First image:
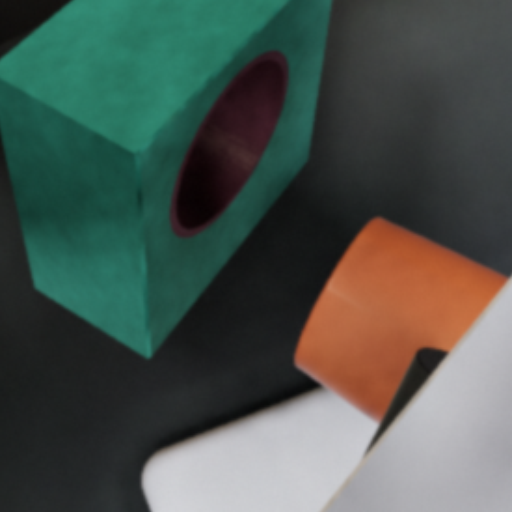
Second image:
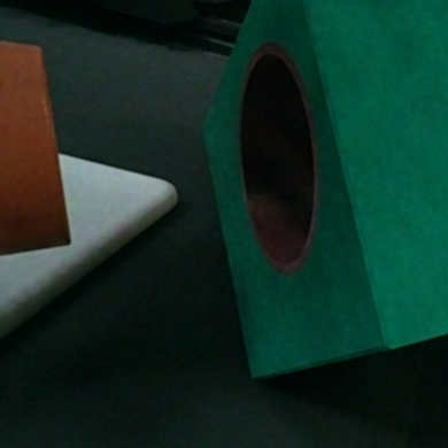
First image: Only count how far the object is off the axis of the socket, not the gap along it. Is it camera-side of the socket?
No.
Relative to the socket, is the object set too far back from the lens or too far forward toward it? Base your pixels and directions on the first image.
Too far back from the lens, 6.9 mm.
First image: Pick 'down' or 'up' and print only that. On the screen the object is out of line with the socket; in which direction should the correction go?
up
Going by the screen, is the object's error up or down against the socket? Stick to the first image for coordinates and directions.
The error is down on the screen.
